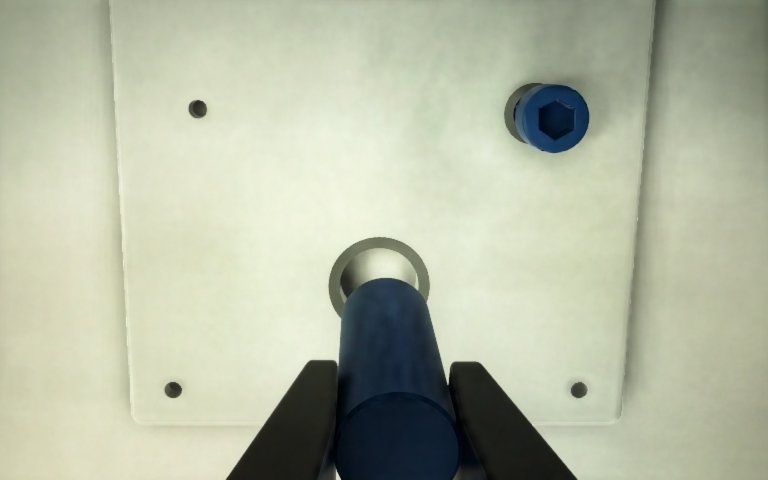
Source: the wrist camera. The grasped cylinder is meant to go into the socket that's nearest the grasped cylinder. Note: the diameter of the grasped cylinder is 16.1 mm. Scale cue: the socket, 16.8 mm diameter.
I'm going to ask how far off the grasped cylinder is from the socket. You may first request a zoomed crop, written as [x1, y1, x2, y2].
[220, 90, 610, 480]
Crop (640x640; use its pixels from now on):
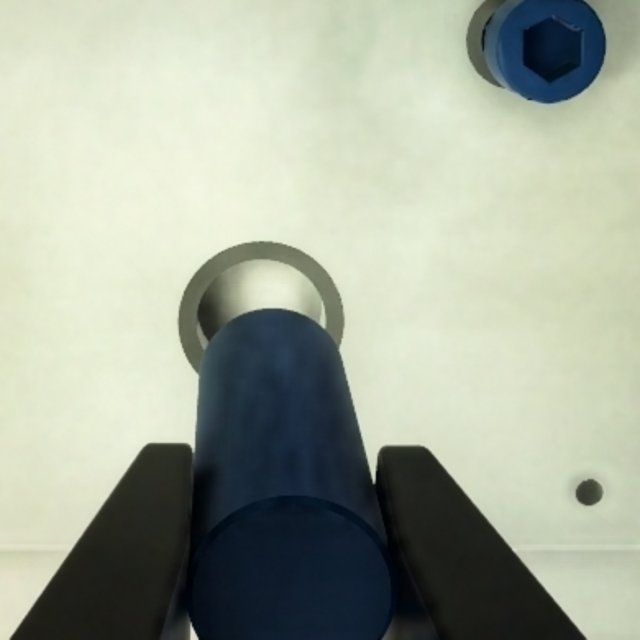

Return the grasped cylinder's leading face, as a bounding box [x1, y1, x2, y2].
[199, 306, 343, 443]

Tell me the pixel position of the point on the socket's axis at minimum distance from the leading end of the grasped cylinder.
(269, 391)

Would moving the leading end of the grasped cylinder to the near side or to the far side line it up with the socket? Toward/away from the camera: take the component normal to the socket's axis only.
far side

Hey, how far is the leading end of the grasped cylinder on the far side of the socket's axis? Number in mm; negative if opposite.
-2

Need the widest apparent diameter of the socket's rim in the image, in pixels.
129 px

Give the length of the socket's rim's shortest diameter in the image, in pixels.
123 px

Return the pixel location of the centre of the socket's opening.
(261, 322)

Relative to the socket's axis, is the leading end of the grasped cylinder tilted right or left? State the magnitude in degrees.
right, 1°

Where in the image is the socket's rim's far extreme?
(268, 384)

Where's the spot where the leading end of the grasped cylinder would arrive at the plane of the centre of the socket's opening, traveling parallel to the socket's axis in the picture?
(263, 310)

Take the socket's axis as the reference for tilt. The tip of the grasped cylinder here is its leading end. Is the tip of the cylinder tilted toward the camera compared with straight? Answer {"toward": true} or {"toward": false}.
{"toward": true}

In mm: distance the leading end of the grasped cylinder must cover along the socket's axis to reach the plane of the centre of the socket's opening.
28 mm

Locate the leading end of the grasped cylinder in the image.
(271, 376)

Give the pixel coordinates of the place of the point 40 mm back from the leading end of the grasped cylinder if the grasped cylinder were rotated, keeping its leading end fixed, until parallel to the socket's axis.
(290, 526)
